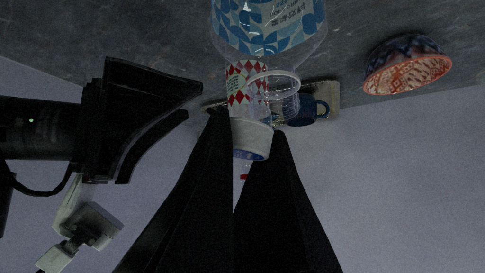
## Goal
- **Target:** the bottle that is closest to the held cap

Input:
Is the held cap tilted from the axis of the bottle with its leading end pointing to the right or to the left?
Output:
Right
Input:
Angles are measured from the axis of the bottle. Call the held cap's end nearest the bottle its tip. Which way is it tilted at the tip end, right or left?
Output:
right
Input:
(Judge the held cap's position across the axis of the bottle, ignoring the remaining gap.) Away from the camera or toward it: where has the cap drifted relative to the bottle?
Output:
Away from it
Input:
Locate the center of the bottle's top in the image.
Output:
(273, 115)
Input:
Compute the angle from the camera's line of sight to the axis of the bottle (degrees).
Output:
70
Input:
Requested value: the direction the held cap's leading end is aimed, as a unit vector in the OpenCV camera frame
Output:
[0.18, -0.95, 0.26]
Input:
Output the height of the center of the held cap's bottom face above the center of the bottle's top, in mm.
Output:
5.4
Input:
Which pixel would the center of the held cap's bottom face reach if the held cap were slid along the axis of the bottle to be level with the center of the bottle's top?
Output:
(245, 118)
